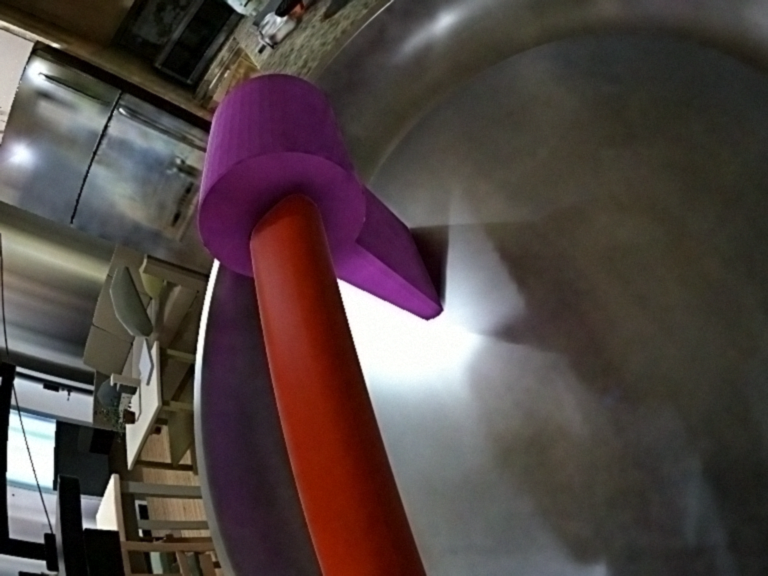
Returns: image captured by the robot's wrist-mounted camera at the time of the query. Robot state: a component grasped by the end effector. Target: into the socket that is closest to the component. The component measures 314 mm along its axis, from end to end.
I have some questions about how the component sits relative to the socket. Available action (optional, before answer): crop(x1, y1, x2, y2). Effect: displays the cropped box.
crop(110, 60, 510, 460)
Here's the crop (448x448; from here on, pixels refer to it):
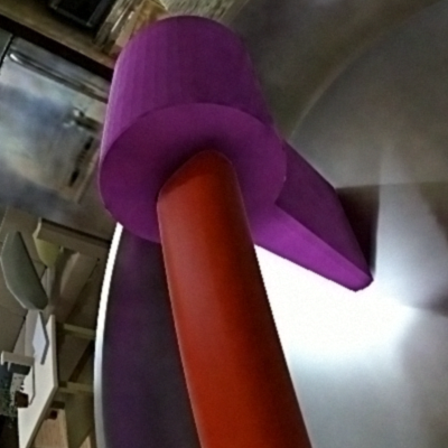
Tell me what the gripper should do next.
Swing the component's rear end 2° to the left, pivoting on its leading end. Move the component 4.7 mm further from the camera. Then slide it straight in.
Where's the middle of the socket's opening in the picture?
(193, 184)
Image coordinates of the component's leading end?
(191, 168)
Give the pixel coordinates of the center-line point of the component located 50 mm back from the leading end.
(249, 430)
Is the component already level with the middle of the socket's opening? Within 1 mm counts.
Yes
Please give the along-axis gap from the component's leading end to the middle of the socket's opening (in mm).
0.6 mm
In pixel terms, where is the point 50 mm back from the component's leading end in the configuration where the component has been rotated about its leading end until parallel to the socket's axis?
(235, 430)
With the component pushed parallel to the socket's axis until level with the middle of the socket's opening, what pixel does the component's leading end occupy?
(191, 166)
